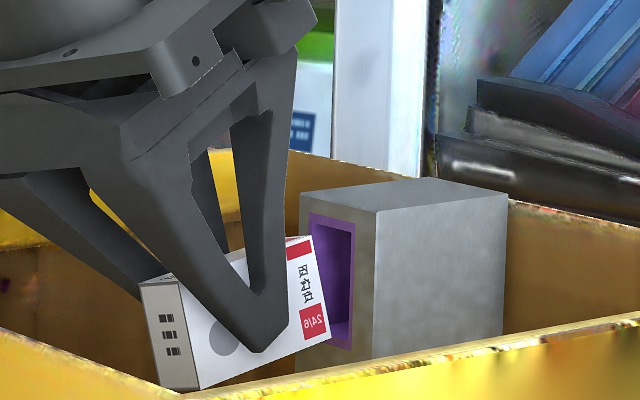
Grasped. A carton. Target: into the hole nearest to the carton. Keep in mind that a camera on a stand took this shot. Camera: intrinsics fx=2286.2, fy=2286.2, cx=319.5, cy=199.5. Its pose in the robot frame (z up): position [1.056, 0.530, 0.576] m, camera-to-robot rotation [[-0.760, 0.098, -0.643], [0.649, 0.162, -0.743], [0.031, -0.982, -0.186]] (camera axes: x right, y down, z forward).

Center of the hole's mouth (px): [329, 281]
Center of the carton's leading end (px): [303, 287]
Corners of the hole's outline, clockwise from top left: [311, 222], [351, 232], [348, 341], [309, 329]
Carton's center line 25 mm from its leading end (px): [243, 309]
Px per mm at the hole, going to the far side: 2.3
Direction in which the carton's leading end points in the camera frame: [0.63, -0.21, 0.75]
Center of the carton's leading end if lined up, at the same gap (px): [287, 288]
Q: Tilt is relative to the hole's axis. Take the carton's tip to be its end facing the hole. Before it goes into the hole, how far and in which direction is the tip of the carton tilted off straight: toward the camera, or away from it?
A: 8° away from the camera
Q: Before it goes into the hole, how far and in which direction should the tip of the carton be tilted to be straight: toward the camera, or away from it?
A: 8° toward the camera
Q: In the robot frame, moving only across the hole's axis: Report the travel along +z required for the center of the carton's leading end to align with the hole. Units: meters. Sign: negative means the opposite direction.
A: -0.0016
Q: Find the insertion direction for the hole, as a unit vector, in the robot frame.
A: [-1.00, 0.00, 0.00]
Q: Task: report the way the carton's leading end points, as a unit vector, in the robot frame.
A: [-0.98, -0.18, 0.08]
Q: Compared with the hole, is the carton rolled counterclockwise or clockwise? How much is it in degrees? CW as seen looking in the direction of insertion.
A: 12 degrees counterclockwise
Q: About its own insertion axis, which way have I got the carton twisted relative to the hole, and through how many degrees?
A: Counterclockwise, through 12 degrees.
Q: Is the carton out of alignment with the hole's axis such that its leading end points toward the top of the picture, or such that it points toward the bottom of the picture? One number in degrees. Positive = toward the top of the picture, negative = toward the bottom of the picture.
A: 8
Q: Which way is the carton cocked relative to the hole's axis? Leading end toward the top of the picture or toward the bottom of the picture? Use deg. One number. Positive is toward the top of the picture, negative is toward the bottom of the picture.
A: 8
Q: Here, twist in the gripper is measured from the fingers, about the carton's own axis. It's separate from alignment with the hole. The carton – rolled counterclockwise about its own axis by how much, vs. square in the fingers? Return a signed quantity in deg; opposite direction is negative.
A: 1
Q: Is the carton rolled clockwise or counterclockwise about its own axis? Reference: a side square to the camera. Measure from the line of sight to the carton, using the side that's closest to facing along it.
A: Clockwise
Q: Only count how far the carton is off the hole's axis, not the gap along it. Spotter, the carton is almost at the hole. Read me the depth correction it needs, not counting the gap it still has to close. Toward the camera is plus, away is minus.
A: -7.0 mm
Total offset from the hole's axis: 0.0070 m
